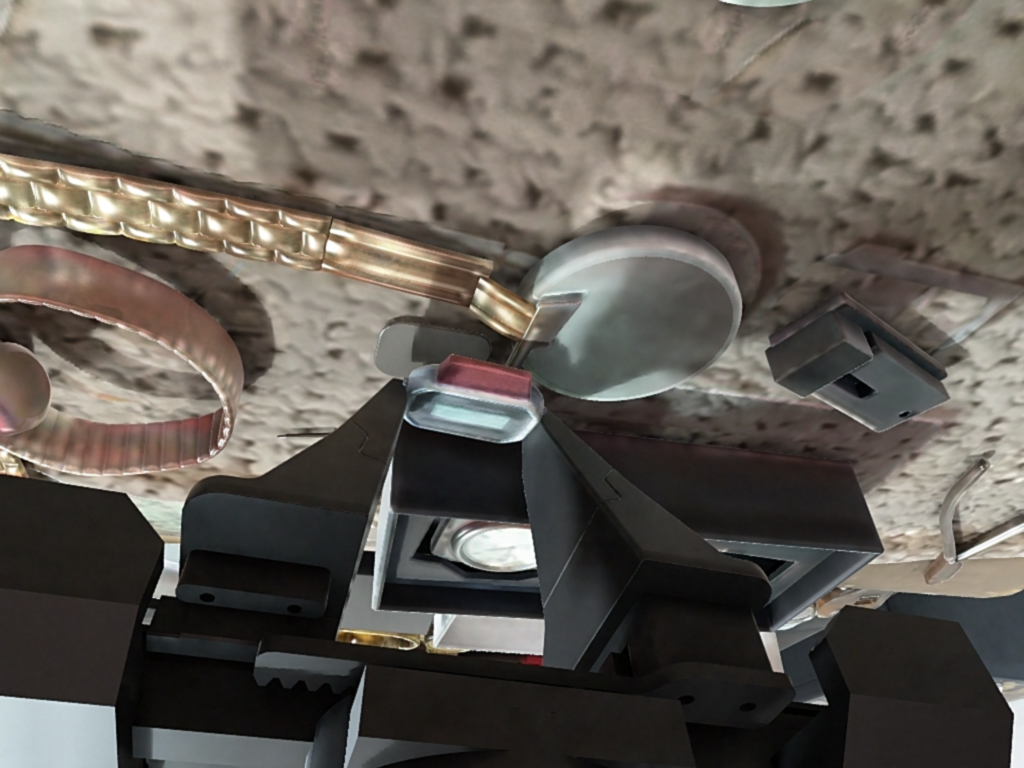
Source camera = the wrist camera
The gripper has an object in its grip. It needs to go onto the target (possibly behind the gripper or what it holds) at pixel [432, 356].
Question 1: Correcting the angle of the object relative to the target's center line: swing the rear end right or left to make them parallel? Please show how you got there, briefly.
Leading end at x=472, y=392
10 mm back along its center line: x=468, y=427
If it were straight, that would be at x=473, y=423
The difference has a component of 4.9 px left
At about 3.93 px/mm, that's 4.9 / 3.93 = 1.2 mm
Its rear end leans asin(1.2 / 10) = 7° that way, so its leading end points right
=> right

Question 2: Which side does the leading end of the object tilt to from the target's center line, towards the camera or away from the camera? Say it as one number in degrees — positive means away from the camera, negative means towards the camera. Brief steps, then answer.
Leading end at x=472, y=392
10 mm back along its center line: x=468, y=427
If it were straight, that would be at x=473, y=423
The difference has a component of 4.6 px away from the camera
At about 2.22 px/mm, that's 4.6 / 2.22 = 2.1 mm
Its rear end leans asin(2.1 / 10) = 12° that way, so its leading end points towards the camera
=> -12

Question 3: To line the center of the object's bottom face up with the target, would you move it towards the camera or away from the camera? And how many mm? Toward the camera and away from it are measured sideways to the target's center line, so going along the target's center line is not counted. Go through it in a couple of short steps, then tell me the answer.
Leading end at x=472, y=392, target at x=432, y=356
Gap along the axis ≈ 10.2 mm
Pushed straight on, it lands at x=472, y=362
Its miss has a component of 5.7 px away from the camera
Scale that way ≈ 2.37 px/mm
Offset = 5.7 / 2.37 = 2.4 mm
=> towards, 2.4 mm
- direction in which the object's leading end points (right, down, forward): [0.09, -0.89, 0.44]
